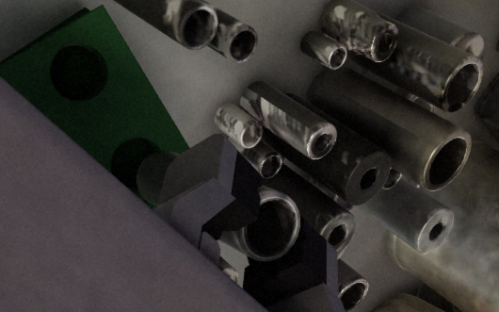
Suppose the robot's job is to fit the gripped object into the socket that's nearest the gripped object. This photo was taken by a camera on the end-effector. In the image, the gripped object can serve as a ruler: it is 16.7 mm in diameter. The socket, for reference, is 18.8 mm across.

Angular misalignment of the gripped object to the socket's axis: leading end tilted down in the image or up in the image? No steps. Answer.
up
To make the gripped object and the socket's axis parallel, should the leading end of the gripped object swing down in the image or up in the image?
down
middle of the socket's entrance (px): (138, 164)
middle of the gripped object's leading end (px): (161, 177)
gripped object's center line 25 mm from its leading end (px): (198, 194)
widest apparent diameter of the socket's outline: 55 px
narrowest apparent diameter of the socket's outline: 54 px
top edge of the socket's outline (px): (137, 137)
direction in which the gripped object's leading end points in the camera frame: [-0.49, -0.20, 0.85]
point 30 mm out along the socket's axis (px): (159, 174)
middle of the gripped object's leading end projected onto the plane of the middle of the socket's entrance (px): (137, 166)
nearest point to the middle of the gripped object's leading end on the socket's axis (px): (162, 175)
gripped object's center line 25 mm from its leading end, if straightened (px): (184, 187)
